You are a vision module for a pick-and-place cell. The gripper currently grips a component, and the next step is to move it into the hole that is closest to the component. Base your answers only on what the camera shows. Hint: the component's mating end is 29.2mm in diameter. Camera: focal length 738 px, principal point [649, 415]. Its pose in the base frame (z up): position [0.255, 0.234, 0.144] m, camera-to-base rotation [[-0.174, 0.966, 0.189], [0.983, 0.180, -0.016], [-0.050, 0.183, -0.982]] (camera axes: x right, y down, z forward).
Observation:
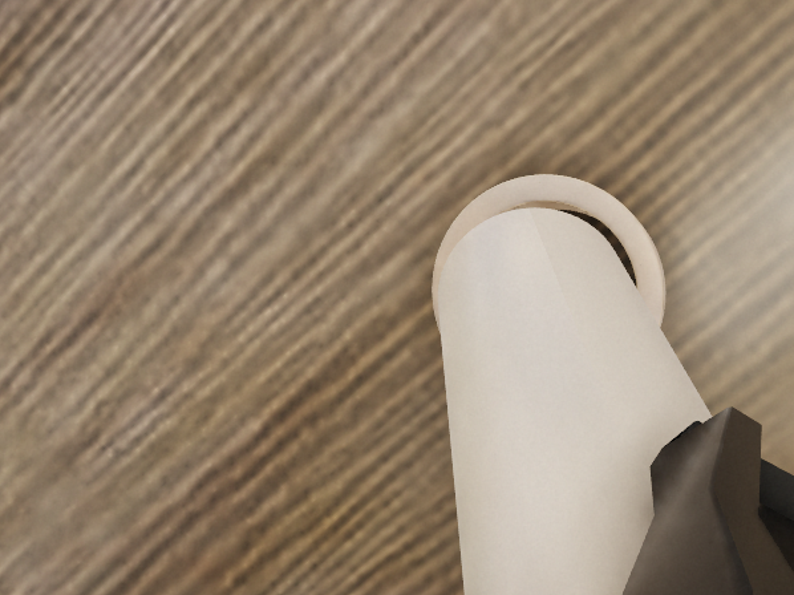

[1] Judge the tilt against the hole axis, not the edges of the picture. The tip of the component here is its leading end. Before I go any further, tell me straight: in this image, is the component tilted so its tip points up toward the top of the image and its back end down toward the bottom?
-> Yes
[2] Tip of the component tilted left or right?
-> Left
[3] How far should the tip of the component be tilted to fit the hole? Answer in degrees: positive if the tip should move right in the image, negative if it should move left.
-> +18°
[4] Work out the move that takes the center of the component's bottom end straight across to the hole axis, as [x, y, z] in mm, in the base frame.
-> [0.0, -0.5, 0.0]
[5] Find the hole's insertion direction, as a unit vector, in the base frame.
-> [0.00, 0.00, -1.00]
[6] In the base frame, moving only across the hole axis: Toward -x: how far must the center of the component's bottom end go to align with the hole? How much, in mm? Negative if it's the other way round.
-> 0
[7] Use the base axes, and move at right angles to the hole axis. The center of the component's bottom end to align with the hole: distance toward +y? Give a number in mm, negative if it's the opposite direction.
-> -1
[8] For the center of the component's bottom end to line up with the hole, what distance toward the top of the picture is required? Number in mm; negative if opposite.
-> 0
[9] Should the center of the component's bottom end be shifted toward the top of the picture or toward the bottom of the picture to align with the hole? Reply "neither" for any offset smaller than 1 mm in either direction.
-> neither
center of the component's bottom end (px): [534, 298]
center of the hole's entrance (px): [546, 295]
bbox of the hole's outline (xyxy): [456, 201, 637, 386]
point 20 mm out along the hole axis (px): [520, 299]
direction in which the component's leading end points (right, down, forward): [-0.26, -0.56, 0.79]
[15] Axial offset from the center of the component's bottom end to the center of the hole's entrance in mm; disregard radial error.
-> Unclear when looking along the axis: roughly 10 to 24 mm. A look from the side would settle it.
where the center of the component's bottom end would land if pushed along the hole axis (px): [549, 296]
